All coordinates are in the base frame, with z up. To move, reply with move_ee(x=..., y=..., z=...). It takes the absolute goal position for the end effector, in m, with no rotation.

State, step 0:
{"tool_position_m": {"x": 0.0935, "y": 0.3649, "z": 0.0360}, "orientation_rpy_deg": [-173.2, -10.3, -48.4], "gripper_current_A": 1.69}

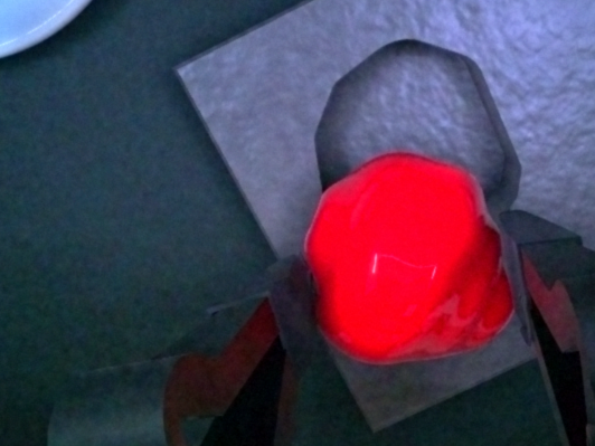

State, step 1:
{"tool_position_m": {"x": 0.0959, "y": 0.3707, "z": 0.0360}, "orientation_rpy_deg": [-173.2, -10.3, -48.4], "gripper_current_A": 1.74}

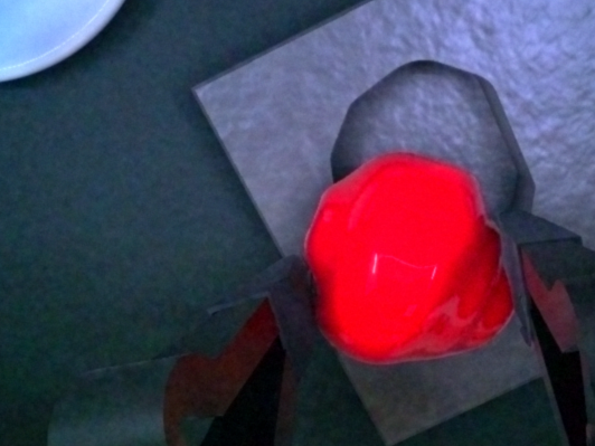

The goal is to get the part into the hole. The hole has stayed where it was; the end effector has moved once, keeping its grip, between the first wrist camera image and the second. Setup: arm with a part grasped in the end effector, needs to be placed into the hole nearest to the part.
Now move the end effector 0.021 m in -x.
move_ee(x=0.0749, y=0.3707, z=0.0360)
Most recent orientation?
[-173.2, -10.3, -48.4]
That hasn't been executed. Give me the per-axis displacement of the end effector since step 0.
{"x": 0.0024, "y": 0.0058, "z": 0.0000}
